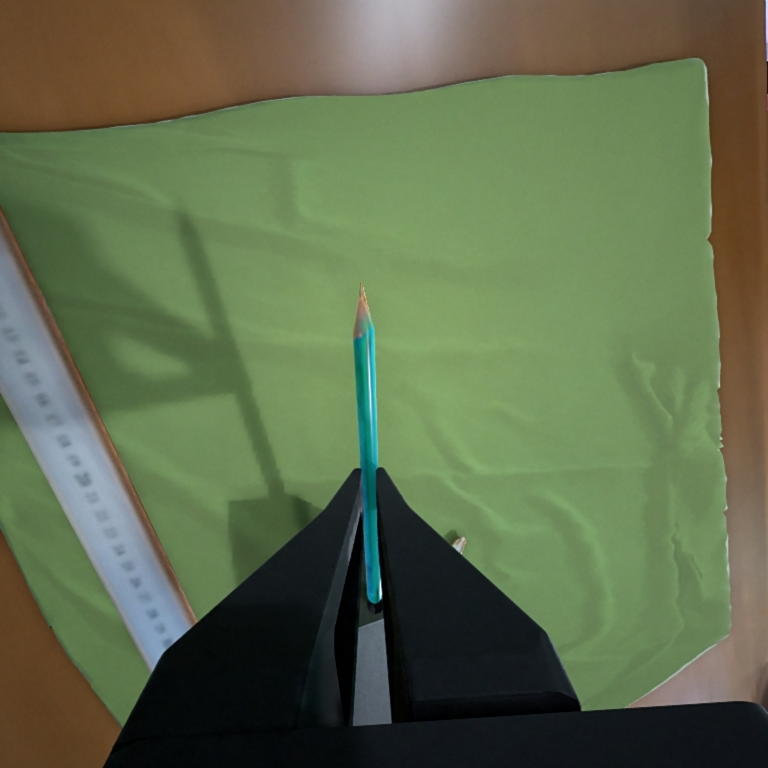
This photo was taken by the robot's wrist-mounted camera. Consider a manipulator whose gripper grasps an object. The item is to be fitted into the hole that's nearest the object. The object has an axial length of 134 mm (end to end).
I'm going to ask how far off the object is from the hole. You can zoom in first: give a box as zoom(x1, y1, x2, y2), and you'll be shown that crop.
zoom(310, 520, 420, 630)
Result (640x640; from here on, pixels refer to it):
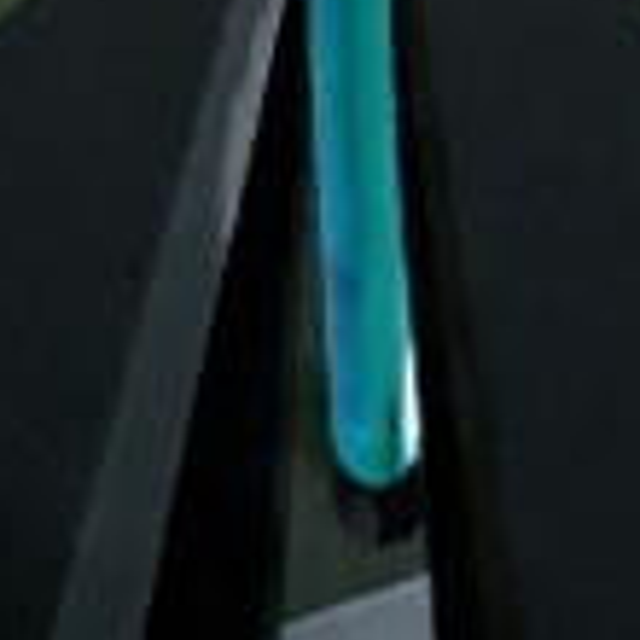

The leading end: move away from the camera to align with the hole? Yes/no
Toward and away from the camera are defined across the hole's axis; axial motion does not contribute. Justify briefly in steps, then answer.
Leading end at (375, 441), hole at (379, 495)
Gap along the axis ≈ 2.9 mm
Pushed straight in, it lands at (376, 474)
Its miss has a component of 20.3 px away from the camera
Scale that way ≈ 11.29 px/mm
Offset = 20.3 / 11.29 = 1.8 mm
So: No

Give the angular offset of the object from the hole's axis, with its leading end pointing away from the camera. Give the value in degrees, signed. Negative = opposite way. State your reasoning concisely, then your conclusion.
If it were straight, the object would be seen about 47° from end-on
It's seen about 33° from end-on
Its back end leans 47 - 33 = 14° towards the camera, so its leading end points away from the camera
So: 14
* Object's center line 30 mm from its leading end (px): (363, 157)
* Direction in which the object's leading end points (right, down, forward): [0.02, 0.93, 0.36]
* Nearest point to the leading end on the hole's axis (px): (378, 461)
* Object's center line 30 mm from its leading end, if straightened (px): (365, 85)
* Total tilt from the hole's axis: 13°
